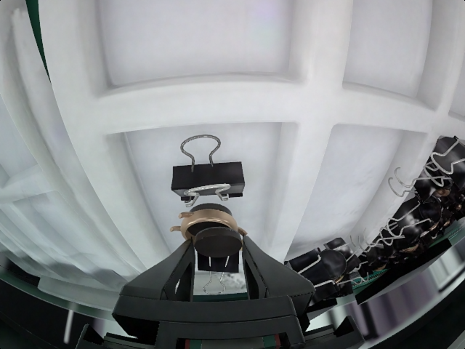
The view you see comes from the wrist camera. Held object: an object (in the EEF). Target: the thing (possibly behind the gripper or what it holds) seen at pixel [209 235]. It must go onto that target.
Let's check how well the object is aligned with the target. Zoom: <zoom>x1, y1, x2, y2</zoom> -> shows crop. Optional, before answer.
<zoom>150, 180, 270, 300</zoom>
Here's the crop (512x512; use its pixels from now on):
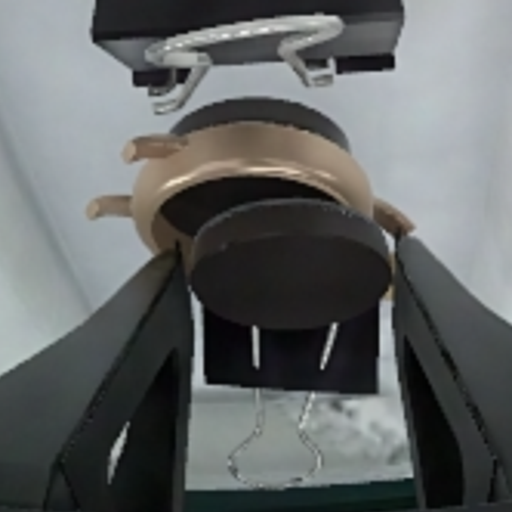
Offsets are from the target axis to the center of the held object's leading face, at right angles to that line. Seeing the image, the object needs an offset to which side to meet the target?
The left
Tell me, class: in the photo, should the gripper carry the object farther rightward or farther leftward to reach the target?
It should carry it farther leftward.
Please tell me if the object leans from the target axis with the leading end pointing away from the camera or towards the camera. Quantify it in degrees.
towards, 0.5°
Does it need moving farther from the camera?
No.
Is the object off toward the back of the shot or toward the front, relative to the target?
Toward the back
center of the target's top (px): (252, 235)
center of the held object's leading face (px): (290, 252)
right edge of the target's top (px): (368, 232)
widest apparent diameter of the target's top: 230 px
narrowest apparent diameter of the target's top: 125 px
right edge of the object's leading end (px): (386, 249)
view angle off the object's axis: 58.9°
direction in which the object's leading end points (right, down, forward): [-0.07, -0.65, 0.76]
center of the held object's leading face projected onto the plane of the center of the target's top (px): (289, 249)
